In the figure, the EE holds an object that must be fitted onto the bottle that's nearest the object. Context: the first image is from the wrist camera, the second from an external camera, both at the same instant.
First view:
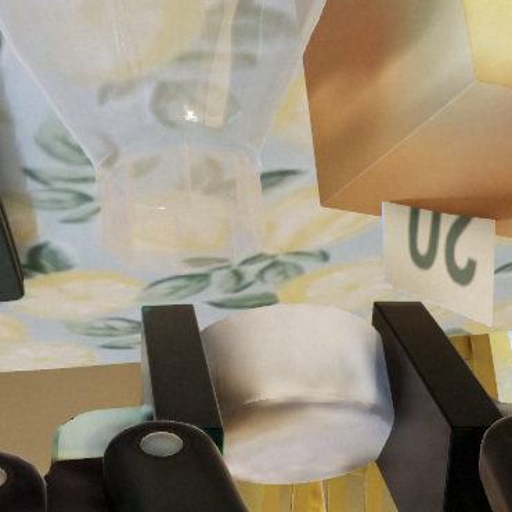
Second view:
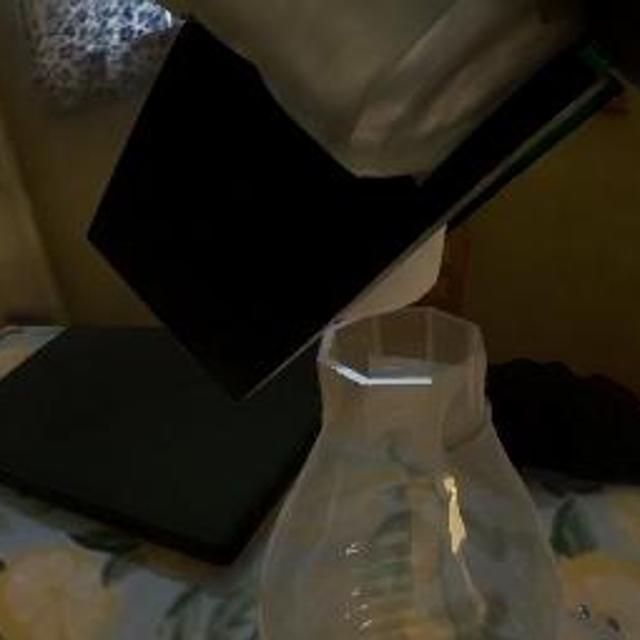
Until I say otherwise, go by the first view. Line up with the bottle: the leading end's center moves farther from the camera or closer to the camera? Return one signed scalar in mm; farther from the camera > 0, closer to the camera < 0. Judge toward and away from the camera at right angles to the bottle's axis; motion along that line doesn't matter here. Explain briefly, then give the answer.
The first view: leading end at [281, 352], bottle at [184, 243]
The second view: leading end at [304, 263], bottle at [402, 341]
Let g be the gap along the axis, d the offset away from the first view's camera, and s the offset to the right in the first view
s ≈ 11.8 mm
In the first view it looks 16.3 mm out along the axis: 0.92 g + 0.4 d - 0.02 s = 16.3
In the second view it looks -9.9 mm across the axis (right is positive): -0.96 d - 0.29 s = -9.9
Solving: g = 15.0 mm, d = 6.7 mm
Answer: -6.7
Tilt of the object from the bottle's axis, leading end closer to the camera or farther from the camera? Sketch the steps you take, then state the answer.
If it were straight, the object would be seen about 72° from end-on
It's seen about 61° from end-on
Its rear end leans 72 - 61 = 11° closer to the camera, so its leading end points farther from the camera
Answer: farther
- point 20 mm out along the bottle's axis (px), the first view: [197, 379]
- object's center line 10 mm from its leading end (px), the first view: [289, 417]
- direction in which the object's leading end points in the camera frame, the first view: [-0.01, -0.81, 0.58]
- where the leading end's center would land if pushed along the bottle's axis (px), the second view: [321, 381]
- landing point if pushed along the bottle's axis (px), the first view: [269, 253]
